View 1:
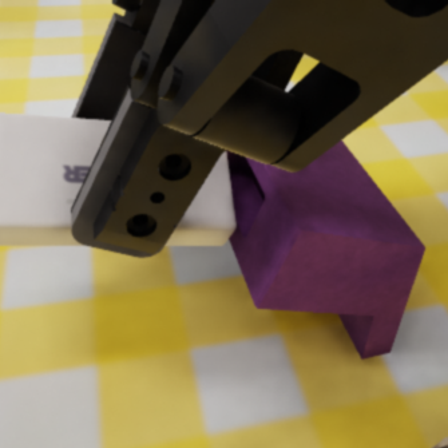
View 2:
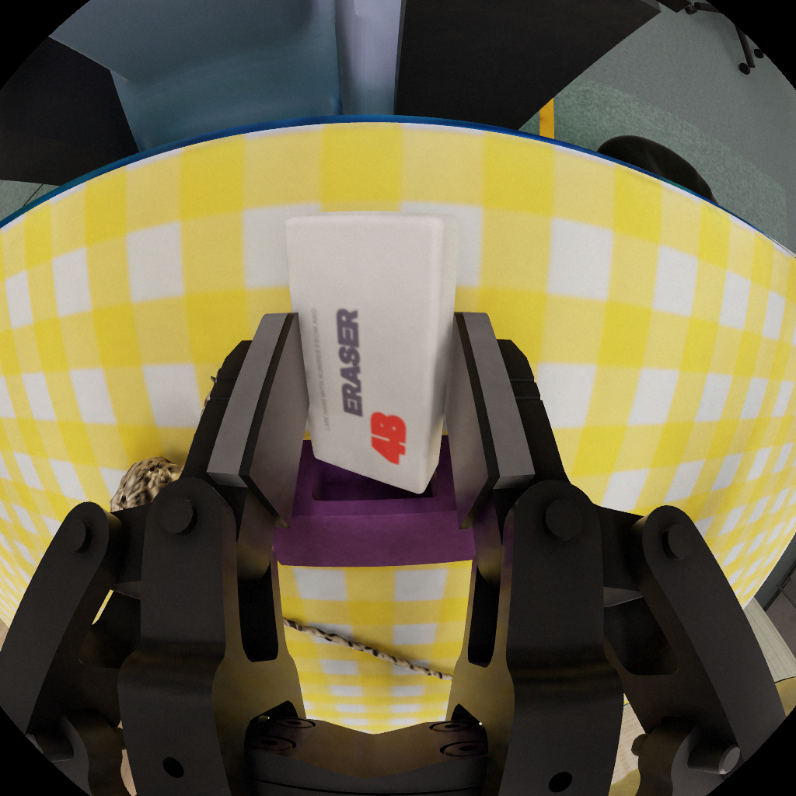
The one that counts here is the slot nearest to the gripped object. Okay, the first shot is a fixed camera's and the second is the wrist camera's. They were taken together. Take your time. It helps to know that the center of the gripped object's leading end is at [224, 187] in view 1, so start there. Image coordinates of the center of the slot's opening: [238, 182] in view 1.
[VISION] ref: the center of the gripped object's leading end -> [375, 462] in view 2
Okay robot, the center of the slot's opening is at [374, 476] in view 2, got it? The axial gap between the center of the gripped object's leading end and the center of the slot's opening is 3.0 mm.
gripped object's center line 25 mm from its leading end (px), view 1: [133, 183]
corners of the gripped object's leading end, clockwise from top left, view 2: [336, 432], [439, 463], [422, 498], [312, 459]
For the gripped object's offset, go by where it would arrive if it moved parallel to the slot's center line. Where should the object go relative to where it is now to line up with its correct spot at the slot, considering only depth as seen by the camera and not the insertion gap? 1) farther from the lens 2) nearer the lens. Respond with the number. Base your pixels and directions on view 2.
2
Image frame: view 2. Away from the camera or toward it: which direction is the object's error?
Away from the camera.
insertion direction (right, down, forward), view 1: [0.90, 0.11, 0.43]
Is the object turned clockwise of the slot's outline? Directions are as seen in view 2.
Yes.
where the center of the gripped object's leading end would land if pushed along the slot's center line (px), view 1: [234, 188]
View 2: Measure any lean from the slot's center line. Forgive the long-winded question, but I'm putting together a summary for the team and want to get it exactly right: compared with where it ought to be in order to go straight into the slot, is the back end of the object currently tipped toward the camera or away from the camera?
Away
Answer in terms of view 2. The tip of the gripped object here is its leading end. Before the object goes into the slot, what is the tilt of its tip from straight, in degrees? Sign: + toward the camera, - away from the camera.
+9°
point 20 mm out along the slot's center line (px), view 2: [369, 424]
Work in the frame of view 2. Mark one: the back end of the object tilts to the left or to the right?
right
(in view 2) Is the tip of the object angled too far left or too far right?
Too far left
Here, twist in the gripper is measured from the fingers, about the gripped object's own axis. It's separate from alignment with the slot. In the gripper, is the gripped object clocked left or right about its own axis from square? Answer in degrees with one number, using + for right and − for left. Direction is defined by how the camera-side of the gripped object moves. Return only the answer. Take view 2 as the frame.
-25
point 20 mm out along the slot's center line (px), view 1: [168, 170]
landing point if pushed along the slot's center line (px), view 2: [375, 469]
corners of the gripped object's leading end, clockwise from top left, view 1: [224, 126], [238, 228], [224, 247], [212, 151]
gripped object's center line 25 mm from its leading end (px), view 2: [371, 377]
